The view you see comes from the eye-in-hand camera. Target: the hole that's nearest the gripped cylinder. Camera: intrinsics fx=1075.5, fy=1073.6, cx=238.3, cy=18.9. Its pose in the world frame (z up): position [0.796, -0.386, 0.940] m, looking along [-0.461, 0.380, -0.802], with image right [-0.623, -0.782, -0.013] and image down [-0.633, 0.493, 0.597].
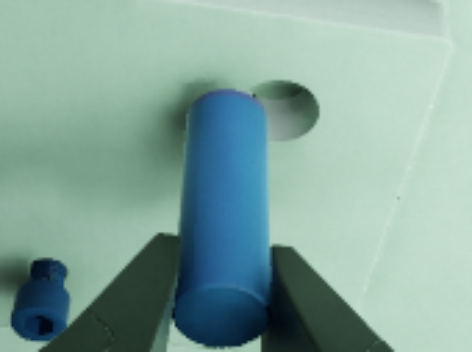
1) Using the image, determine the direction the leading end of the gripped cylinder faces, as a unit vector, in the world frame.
[-0.02, 0.02, -1.00]

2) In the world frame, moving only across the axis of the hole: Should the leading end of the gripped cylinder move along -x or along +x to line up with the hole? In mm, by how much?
-x, 10.1 mm

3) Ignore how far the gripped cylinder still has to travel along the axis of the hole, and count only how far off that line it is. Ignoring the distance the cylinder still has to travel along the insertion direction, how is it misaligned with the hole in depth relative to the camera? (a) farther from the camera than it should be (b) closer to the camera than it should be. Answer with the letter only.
b

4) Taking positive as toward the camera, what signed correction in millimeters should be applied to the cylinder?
-4.8 mm

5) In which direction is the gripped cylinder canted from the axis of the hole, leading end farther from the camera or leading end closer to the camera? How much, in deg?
Farther, 1°

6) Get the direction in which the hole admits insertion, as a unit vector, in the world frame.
[0.00, 0.00, -1.00]

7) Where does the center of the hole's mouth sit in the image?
(278, 112)

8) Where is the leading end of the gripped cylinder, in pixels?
(227, 118)

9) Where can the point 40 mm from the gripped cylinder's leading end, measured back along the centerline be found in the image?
(222, 274)

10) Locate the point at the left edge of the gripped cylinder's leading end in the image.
(186, 118)

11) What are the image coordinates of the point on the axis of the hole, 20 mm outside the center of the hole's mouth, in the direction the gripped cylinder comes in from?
(279, 182)

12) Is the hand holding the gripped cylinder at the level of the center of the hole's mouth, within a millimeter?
No

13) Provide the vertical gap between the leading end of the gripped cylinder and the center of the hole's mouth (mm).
7.4 mm

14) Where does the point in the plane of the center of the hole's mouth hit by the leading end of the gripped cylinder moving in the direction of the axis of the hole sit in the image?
(228, 94)

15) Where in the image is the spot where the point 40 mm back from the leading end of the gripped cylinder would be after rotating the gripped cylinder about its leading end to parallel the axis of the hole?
(222, 278)

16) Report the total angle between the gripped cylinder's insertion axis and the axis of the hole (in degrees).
1°
